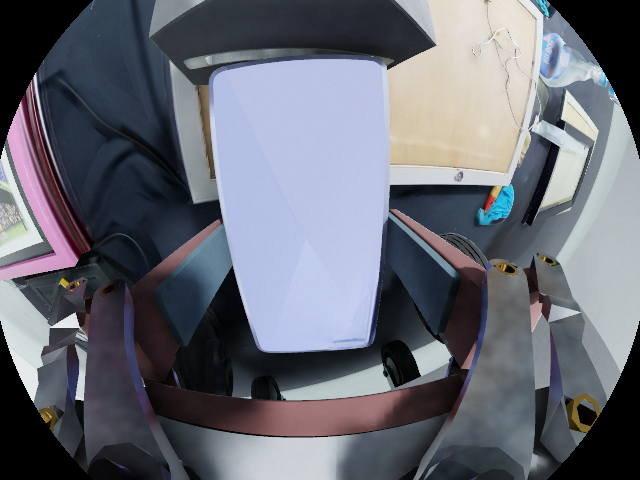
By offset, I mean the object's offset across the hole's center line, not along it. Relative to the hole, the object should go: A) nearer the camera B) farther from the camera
B
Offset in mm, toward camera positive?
4.0 mm
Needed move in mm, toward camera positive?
-4.0 mm
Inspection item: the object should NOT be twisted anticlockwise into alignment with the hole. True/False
True
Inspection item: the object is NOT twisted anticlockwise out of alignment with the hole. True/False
False
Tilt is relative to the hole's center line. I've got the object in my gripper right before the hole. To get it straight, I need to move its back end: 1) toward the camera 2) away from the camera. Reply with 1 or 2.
1
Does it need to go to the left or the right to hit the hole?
left
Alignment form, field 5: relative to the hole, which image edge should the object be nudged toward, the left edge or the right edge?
Left edge
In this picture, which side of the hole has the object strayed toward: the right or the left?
It has strayed toward the right.
